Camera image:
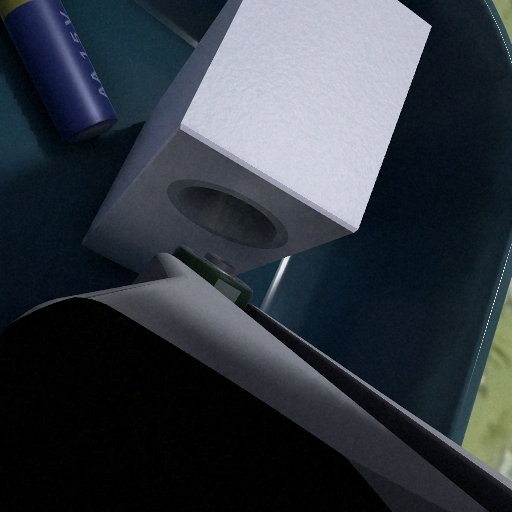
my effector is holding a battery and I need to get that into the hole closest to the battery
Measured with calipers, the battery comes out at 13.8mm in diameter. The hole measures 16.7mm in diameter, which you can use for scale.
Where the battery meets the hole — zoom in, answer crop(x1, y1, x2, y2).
crop(120, 160, 320, 360)
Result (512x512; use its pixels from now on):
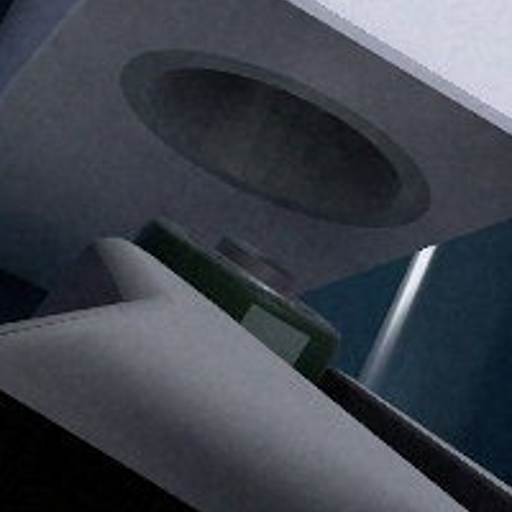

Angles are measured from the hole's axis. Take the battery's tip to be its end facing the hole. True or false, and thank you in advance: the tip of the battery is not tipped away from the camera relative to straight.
True

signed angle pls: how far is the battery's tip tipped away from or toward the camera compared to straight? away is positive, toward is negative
-20.0°
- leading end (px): (262, 254)
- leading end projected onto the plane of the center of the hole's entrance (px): (303, 160)
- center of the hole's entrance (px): (274, 144)
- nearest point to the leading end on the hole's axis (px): (232, 238)

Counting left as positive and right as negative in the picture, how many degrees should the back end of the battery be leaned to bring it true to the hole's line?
-9.0°

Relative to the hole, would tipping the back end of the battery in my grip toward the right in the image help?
Yes
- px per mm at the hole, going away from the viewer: 6.0
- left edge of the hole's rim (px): (147, 88)

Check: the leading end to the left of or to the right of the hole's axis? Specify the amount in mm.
right, 2.0 mm

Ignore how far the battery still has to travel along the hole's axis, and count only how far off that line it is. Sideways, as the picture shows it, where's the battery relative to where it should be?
Too far right
